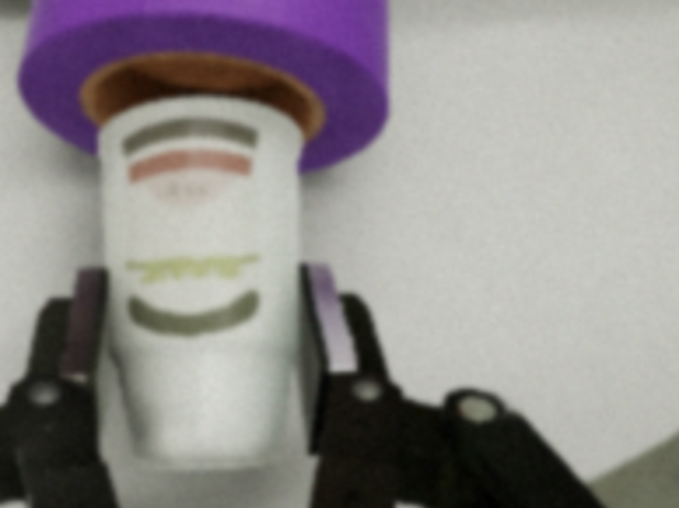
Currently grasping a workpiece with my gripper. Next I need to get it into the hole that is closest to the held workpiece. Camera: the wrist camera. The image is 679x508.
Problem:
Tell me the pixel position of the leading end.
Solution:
x=199, y=139

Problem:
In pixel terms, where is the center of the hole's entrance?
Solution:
x=201, y=112

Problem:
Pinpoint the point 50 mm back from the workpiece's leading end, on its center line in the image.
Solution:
x=204, y=366

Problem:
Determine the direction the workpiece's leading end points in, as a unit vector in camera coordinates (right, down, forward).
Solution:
[-0.04, -0.92, 0.40]

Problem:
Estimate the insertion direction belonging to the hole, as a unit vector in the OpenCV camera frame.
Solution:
[0.07, -0.91, 0.41]

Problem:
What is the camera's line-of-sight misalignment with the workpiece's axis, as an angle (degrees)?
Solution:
67 deg

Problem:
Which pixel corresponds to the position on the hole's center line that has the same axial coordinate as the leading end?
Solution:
x=200, y=129

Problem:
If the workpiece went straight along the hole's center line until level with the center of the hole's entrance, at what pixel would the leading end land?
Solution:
x=201, y=122

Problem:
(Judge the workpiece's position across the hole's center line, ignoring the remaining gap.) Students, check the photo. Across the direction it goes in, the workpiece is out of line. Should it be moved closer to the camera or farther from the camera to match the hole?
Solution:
Closer

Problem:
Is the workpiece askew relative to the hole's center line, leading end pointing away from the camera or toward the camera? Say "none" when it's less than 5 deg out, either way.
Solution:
none

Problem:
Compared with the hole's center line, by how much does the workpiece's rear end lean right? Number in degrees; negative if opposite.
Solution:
+6

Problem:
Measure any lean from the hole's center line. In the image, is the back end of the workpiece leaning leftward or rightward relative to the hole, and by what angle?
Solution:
Rightward, 6°
